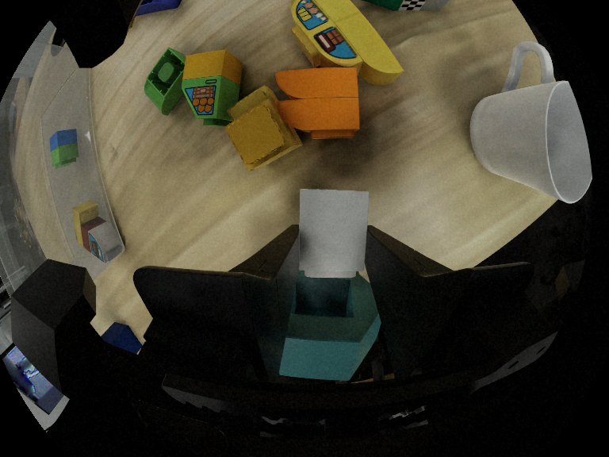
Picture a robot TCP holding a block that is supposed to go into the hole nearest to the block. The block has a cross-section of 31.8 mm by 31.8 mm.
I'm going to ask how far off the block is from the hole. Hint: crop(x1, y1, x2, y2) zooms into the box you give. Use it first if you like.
crop(190, 140, 420, 370)
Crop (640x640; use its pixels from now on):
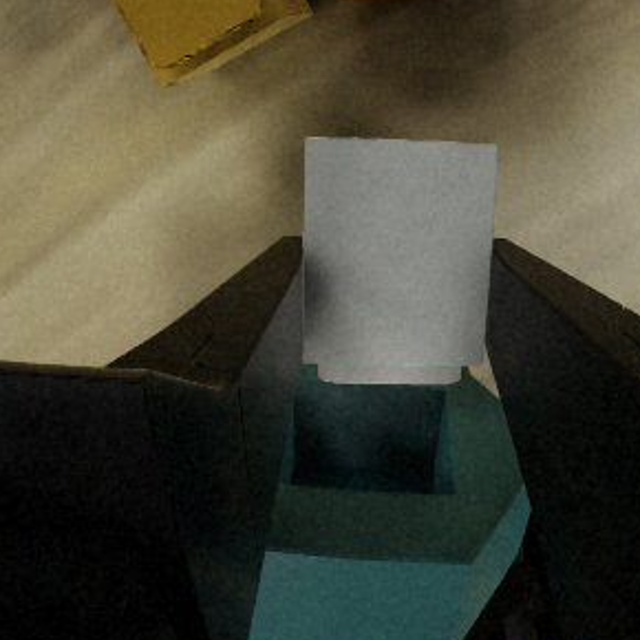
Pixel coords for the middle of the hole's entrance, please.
[365, 432]
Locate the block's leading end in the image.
[385, 359]
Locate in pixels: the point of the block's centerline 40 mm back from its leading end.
[394, 155]
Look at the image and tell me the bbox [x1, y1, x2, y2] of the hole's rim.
[265, 380, 454, 495]
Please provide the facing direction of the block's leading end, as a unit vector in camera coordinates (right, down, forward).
[-0.02, 0.98, 0.18]
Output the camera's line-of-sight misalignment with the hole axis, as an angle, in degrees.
52°
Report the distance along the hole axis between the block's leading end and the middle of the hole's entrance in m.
0.0159 m
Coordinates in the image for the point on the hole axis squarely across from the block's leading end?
[368, 368]
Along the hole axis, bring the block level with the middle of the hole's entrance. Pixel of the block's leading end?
[381, 422]
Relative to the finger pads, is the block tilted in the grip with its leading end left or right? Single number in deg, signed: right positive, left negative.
-1
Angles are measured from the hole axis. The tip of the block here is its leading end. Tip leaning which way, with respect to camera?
Toward the camera.
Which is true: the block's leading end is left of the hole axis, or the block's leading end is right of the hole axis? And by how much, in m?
Right, 0.0032 m
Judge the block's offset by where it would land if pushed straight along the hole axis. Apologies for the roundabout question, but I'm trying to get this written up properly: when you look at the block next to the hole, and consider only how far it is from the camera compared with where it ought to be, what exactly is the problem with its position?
It's too far from the camera
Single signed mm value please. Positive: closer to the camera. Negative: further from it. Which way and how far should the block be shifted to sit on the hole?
3.8
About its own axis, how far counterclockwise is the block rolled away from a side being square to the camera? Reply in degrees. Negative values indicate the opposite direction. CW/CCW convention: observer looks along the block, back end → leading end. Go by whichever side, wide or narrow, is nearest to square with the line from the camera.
5
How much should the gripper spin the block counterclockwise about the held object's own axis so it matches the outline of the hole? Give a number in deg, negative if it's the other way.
-5
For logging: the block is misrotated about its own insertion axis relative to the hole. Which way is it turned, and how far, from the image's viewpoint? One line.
counterclockwise 5 degrees
